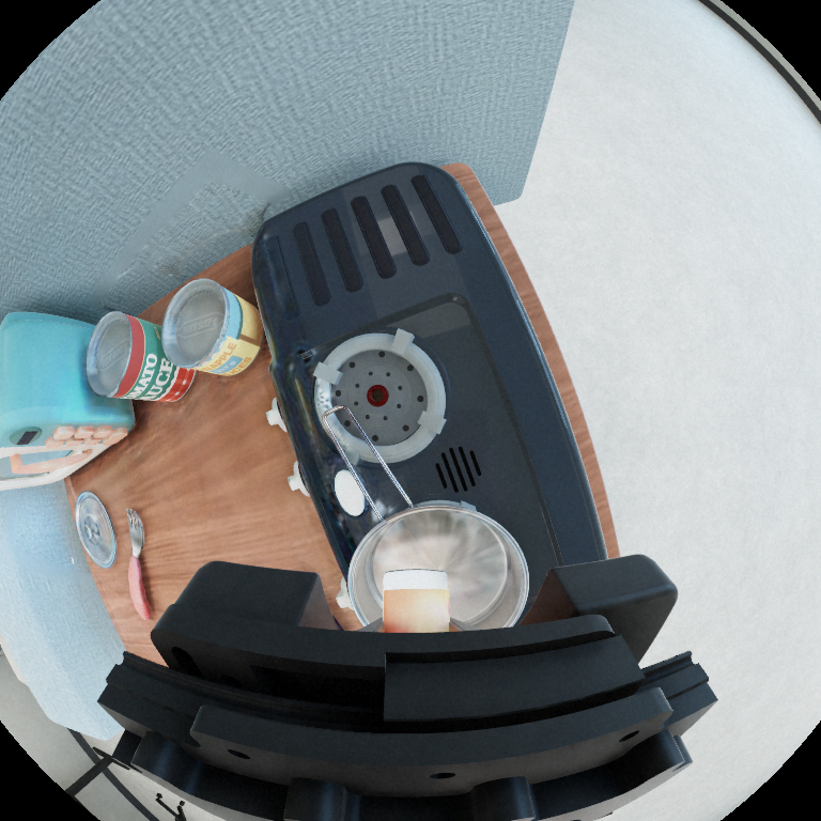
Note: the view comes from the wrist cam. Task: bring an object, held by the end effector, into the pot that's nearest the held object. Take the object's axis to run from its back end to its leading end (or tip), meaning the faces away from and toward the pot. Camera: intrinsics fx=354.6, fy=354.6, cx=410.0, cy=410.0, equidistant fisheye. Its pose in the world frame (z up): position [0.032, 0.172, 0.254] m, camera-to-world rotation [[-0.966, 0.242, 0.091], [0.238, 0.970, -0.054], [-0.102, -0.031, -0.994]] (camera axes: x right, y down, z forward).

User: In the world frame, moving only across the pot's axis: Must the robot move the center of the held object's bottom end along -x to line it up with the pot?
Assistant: Yes

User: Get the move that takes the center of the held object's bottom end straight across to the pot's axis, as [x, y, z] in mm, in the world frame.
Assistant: [-10.3, 1.8, 0.0]

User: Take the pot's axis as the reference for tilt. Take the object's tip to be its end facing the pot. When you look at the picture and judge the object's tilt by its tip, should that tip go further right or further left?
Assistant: The tip should go further right.

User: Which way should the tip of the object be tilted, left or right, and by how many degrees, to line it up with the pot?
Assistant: Right, 8 degrees

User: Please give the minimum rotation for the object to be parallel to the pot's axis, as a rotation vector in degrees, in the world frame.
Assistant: [12, 4, 0]

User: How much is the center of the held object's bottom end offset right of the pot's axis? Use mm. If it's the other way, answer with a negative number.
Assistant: -10

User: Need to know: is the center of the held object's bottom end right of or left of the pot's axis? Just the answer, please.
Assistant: Left

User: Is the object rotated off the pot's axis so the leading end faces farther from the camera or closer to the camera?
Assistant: Closer

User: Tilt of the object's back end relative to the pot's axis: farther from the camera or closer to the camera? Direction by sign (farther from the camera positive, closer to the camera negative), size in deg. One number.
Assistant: 10

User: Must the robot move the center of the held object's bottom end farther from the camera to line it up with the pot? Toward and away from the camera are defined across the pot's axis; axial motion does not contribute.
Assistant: No

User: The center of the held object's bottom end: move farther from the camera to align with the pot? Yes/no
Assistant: No

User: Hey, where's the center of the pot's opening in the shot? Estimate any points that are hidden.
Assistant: [438, 592]

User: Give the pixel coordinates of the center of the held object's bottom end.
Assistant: [414, 615]

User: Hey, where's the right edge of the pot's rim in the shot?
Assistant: [523, 597]

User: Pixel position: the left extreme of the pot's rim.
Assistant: [353, 581]

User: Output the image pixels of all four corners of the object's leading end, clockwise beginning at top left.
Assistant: [383, 567], [446, 567], [440, 653], [387, 654]

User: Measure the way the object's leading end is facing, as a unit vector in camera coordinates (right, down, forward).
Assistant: [-0.02, -0.16, 0.99]

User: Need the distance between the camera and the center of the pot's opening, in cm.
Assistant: 19.7 cm

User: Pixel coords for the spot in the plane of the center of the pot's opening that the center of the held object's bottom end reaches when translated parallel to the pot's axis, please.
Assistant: [418, 593]
